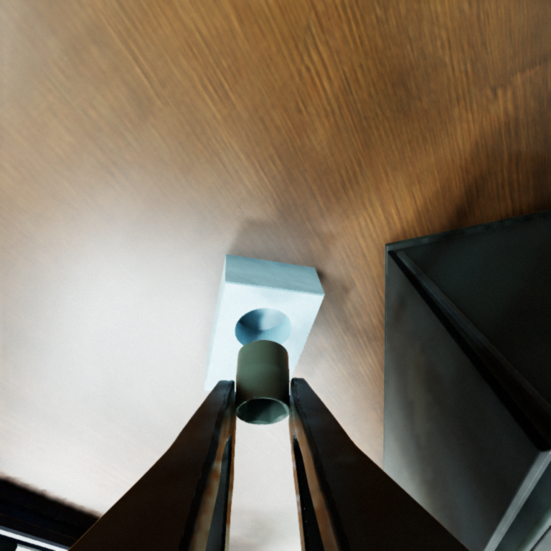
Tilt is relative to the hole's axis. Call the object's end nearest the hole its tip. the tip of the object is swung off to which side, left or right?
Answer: right
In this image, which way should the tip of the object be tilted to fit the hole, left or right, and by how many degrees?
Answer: Left, 5 degrees
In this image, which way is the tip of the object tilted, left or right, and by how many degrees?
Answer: Right, 5 degrees
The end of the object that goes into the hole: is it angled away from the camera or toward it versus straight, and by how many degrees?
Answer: Toward the camera, 5°
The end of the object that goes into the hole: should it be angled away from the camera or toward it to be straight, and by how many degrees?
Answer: Away from the camera, 5°
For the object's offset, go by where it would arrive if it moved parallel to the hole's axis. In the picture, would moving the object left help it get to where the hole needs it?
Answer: No
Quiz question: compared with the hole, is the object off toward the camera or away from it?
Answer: Toward it
